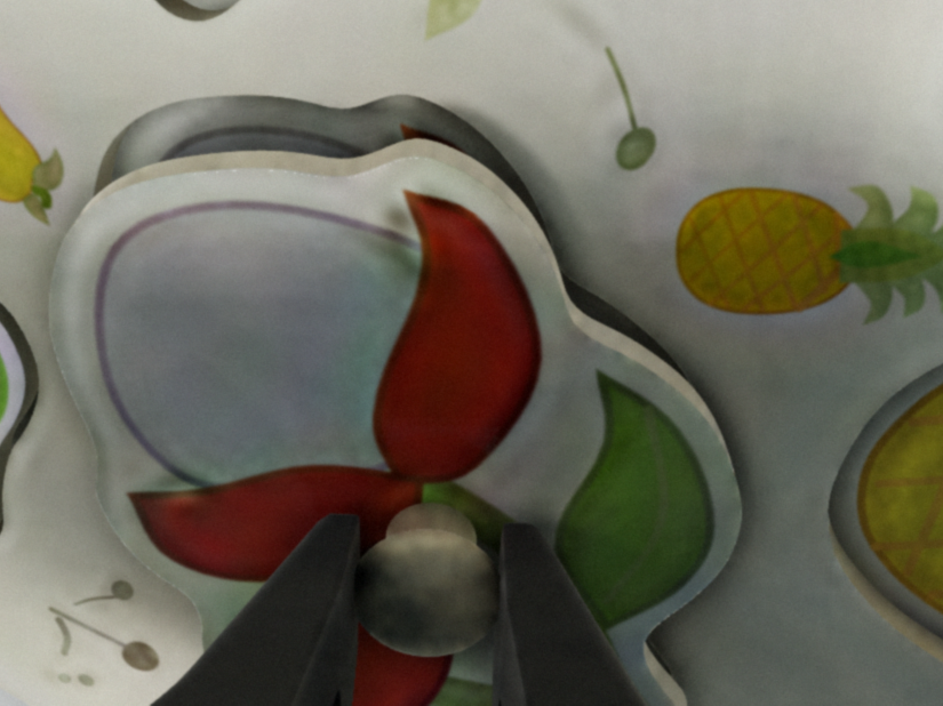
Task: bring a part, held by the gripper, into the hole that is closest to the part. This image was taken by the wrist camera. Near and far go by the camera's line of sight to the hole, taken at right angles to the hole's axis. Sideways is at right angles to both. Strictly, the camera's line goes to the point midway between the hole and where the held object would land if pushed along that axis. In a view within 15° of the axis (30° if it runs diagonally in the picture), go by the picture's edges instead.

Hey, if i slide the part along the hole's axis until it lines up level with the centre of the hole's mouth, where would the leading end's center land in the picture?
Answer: [441, 433]
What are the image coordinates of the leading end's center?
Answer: [422, 482]
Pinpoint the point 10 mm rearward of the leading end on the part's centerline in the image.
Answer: [415, 552]
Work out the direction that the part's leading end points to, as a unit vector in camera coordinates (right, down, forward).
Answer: [0.00, -0.45, 0.89]
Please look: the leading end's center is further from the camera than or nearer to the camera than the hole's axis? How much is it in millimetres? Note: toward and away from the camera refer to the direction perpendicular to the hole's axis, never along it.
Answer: Nearer, 1.3 mm
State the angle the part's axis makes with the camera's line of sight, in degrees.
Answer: 37 degrees
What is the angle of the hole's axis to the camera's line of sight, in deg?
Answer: 37 degrees
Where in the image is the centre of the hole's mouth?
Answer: [408, 431]
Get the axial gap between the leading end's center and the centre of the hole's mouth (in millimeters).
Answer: 8.1 mm
